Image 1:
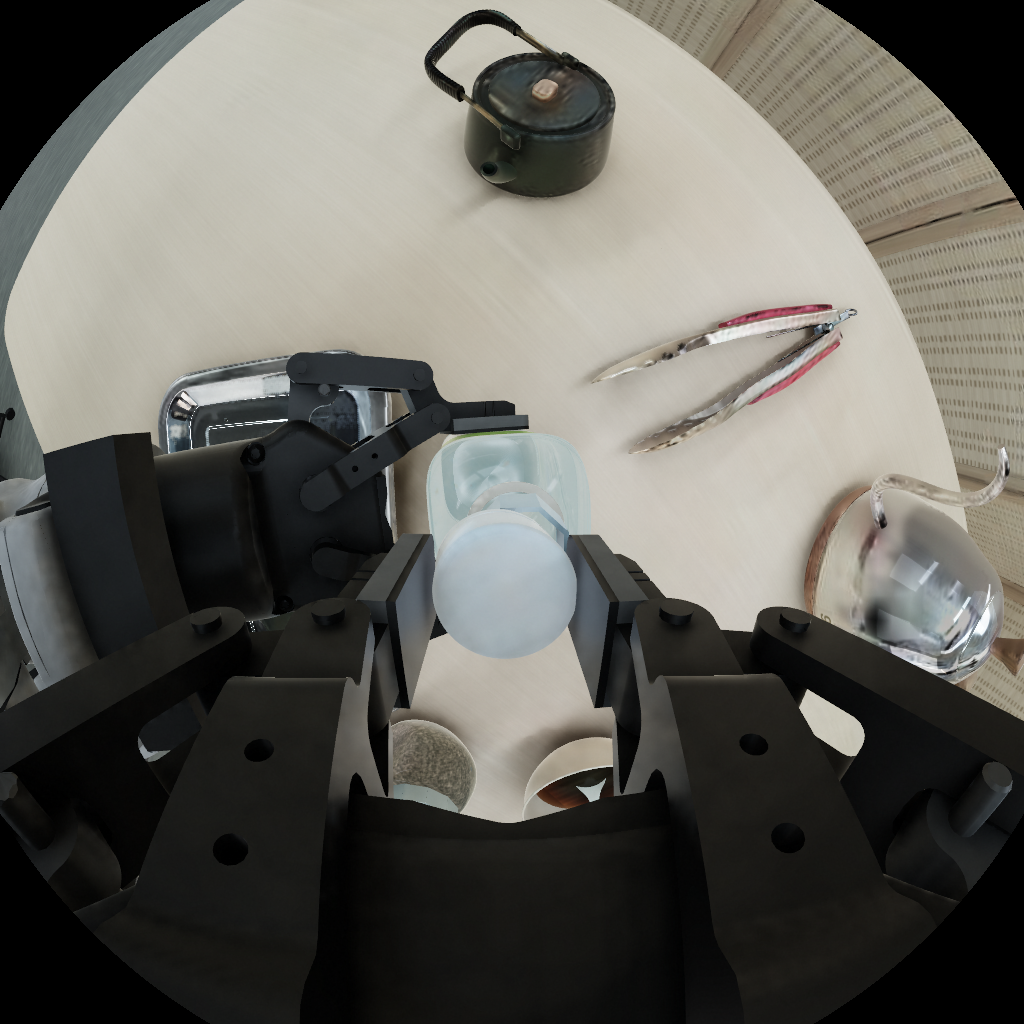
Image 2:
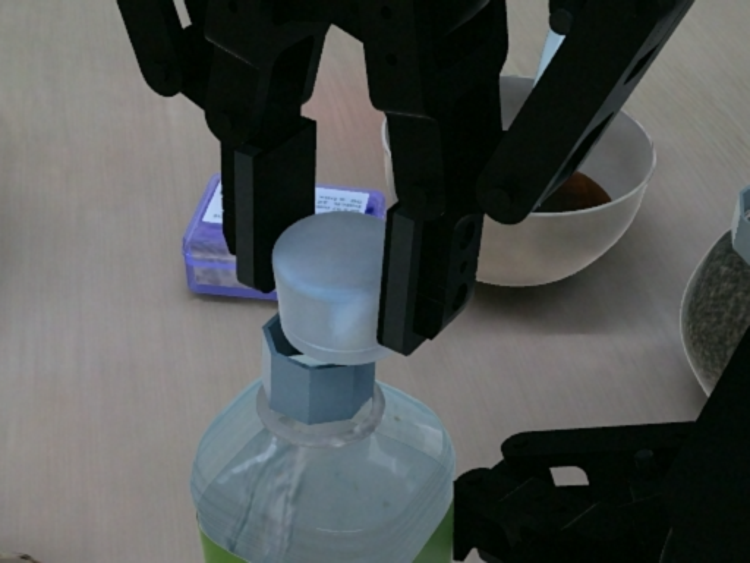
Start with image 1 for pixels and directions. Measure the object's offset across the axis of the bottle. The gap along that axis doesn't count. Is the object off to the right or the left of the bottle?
It's off to the left.

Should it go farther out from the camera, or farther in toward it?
Farther in toward the camera, 1.9 mm.

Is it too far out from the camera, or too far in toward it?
Too far out from the camera, 1.9 mm.

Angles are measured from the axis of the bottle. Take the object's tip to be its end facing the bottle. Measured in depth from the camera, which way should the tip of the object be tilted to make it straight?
Toward the camera

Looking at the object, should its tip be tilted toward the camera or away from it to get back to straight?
toward
